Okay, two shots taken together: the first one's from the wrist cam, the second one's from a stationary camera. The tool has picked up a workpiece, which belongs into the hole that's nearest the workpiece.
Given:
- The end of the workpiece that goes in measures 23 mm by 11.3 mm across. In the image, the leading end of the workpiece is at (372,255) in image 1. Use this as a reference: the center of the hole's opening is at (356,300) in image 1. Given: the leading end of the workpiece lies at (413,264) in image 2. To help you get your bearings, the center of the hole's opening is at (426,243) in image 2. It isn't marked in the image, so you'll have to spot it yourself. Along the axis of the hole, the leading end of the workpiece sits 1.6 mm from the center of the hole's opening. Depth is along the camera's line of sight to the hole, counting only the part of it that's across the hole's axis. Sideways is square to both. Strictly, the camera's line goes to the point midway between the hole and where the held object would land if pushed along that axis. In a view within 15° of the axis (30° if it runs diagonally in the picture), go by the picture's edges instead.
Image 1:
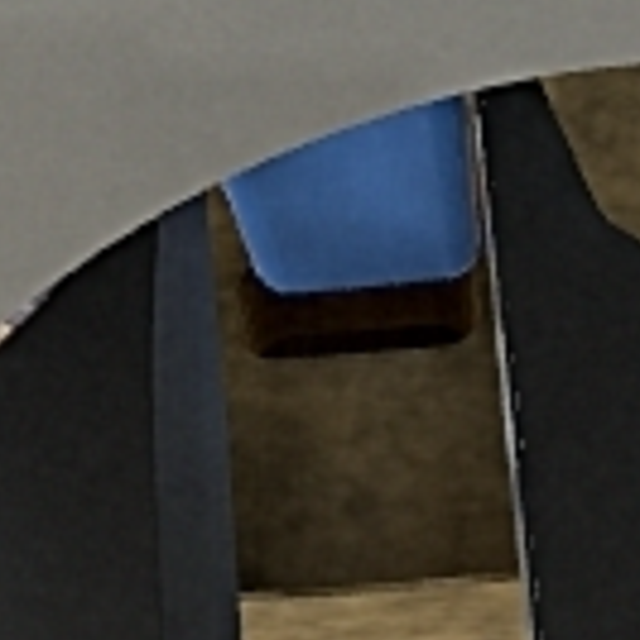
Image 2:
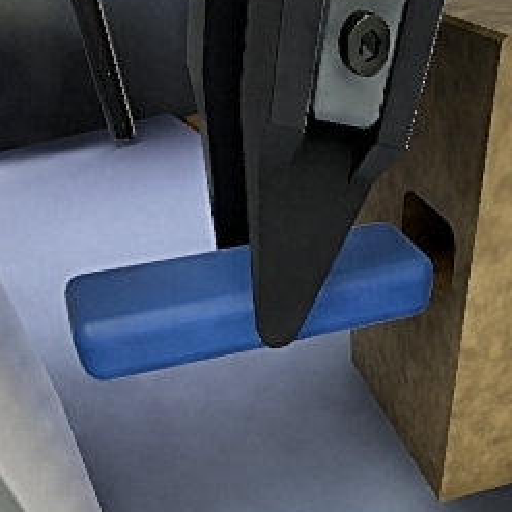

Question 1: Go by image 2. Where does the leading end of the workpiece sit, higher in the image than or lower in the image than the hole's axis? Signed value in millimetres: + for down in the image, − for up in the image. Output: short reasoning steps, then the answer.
Leading end at (413,264), hole at (426,243)
Gap along the axis ≈ 1.6 mm
Pushed straight in, it lands at (420,263)
Its miss has a component of 18.3 px down in the image
Scale that way ≈ 5.69 px/mm
Offset = 18.3 / 5.69 = 3.2 mm
Answer: 3.2
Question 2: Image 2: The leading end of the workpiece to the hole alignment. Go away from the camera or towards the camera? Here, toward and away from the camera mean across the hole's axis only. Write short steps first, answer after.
Image 2: leading end at (413,264), hole at (426,243)
Image 1: leading end at (372,255), hole at (356,300)
Let g be the gap along the axis, d the offset away from image 2's camera, and s the offset downward in image 2
s ≈ 3.2 mm
In image 2 it looks 2.9 mm out along the axis: 0.92 g + 0.39 d - 0.01 s = 2.9
In image 1 it looks 2.2 mm across the axis (right is positive): 0.93 d - 0.37 s = 2.2
Solving: g = 1.6 mm, d = 3.6 mm
Answer: Towards
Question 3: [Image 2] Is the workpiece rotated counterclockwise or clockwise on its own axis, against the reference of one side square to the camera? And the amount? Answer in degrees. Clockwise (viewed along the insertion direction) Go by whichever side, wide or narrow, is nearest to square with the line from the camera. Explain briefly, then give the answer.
Across its leading end, its midline runs from (410,288) to (416,239)
Square to the camera, that would run from (415,291) to (411,237)
So it's rolled about 26° clockwise
Answer: 26° clockwise
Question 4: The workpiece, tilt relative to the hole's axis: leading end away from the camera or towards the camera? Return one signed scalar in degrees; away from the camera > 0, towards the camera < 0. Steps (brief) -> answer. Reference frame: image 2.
If it were straight, the workpiece would be seen about 68° from end-on
It's seen about 63° from end-on
Its back end leans 68 - 63 = 5° towards the camera, so its leading end points away from the camera
Answer: 5
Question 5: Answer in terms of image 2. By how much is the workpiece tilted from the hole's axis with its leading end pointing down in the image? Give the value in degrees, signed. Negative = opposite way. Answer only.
1
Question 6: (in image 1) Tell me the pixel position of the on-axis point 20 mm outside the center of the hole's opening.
(339,166)
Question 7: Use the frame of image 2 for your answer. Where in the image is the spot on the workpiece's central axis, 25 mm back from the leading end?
(297,287)
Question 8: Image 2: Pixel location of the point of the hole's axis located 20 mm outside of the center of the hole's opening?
(328,264)
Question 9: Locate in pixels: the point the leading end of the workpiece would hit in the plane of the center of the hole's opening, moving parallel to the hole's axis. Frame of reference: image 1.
(373,265)
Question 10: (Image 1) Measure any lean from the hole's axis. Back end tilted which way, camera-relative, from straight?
Toward the camera.
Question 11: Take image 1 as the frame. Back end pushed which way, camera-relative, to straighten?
Away from the camera.
